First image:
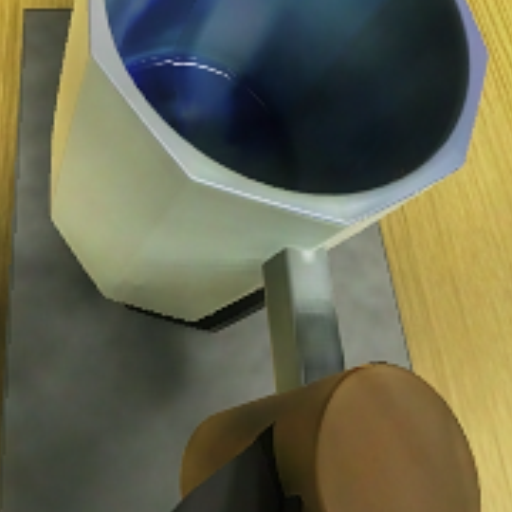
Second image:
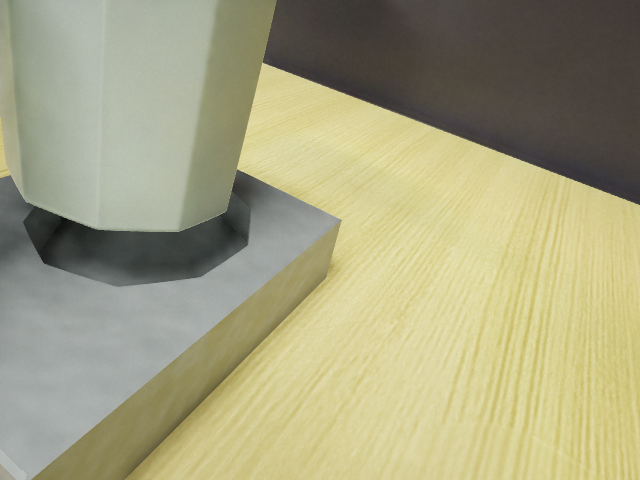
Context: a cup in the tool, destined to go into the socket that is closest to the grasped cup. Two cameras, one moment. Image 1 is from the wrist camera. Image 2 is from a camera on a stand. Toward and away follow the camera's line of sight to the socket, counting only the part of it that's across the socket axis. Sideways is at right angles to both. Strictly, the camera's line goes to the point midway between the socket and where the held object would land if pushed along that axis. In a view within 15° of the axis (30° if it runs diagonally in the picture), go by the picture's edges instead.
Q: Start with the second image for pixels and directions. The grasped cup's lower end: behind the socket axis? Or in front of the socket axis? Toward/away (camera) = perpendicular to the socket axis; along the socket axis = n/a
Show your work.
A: The second image: leading end at (131, 176), socket at (148, 214)
The first image: leading end at (178, 166), socket at (201, 175)
Let g be the gap along the axis, d the offset away from the second image's camera, and s the offset to the right in the second image
s ≈ -5.6 mm
In the second image it looks 15.5 mm out along the axis: 0.83 g + 0.56 d + 0.01 s = 15.5
In the first image it looks -6.6 mm across the axis (right is positive): -0.98 d - 0.22 s = -6.6
Solving: g = 13.4 mm, d = 8.0 mm
So: Behind
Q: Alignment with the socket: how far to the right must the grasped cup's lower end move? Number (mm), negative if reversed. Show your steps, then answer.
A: Leading end at (131, 176), socket at (148, 214)
Gap along the axis ≈ 13.3 mm
Pushed straight in, it lands at (133, 204)
Its miss has a component of 14.5 px to the left
Scale that way ≈ 2.61 px/mm
Offset = 14.5 / 2.61 = 5.6 mm
So: 5.6
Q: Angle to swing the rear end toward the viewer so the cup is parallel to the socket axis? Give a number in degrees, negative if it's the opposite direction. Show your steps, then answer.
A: If it were straight, the cup would be seen about 61° from end-on
It's seen about 62° from end-on
Its rear end leans 62 - 61 = 1° away from the viewer, so its leading end points toward the viewer
So: 1
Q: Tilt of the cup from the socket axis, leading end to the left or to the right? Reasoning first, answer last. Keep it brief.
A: Leading end at (131, 176)
50 mm back along its center line: (142, 47)
If it were straight, that would be at (121, 44)
The difference has a component of 20.5 px to the right
At about 3.25 px/mm, that's 20.5 / 3.25 = 6.3 mm
Its rear end leans asin(6.3 / 50) = 7° that way, so its leading end points to the left
So: Left
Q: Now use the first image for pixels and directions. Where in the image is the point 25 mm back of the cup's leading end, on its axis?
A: (197, 137)
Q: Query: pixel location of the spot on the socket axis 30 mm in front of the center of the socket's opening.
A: (220, 155)
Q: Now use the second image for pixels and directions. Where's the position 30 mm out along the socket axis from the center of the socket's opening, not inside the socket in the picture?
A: (145, 147)
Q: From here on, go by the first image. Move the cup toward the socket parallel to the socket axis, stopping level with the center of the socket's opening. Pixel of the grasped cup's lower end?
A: (171, 175)
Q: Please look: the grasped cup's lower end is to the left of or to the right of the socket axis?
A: Left
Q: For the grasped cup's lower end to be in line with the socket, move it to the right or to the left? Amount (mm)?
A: 9.8 mm right
